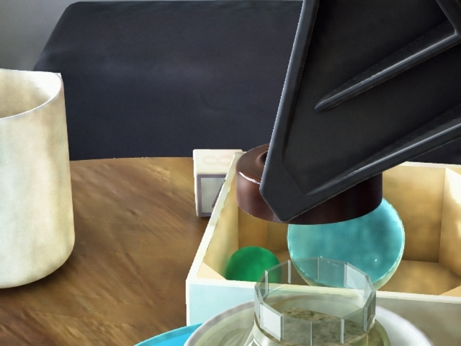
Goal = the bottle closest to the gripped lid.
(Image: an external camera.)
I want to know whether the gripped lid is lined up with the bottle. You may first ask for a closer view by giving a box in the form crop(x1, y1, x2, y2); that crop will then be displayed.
crop(180, 66, 460, 346)
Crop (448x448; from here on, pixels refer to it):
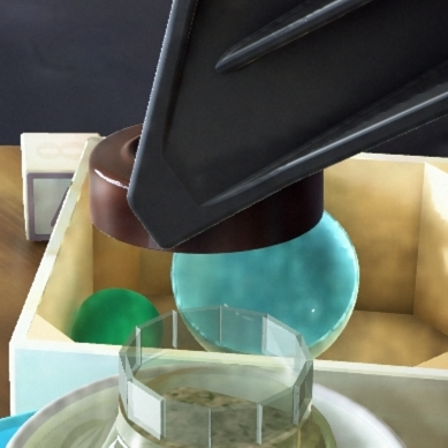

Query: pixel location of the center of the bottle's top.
x=215, y=356

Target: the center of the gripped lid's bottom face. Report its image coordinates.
x=206, y=210

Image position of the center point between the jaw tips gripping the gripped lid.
x=156, y=180

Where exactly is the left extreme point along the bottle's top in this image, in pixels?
x=118, y=353

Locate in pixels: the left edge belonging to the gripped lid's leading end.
x=89, y=211

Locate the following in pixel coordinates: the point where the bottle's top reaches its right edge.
x=313, y=358

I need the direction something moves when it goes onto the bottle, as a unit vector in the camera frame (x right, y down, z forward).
[0.02, 0.88, 0.47]

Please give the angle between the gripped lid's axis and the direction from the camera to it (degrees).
69

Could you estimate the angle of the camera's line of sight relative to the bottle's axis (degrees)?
57

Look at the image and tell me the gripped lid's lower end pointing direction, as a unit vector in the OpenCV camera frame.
[0.03, 0.94, 0.34]

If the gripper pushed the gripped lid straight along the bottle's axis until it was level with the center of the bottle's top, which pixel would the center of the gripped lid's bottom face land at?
x=204, y=362

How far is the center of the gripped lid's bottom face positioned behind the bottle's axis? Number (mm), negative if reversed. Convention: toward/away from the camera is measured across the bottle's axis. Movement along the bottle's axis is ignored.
-2.6

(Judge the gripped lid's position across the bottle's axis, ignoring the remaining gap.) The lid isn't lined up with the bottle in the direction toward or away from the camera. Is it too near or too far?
Too near

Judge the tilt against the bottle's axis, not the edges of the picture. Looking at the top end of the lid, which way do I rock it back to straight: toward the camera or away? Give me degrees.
Toward the camera, 8°

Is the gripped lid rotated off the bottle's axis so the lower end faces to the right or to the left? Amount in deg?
1 degree right

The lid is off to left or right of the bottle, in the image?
Left

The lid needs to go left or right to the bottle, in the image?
Right
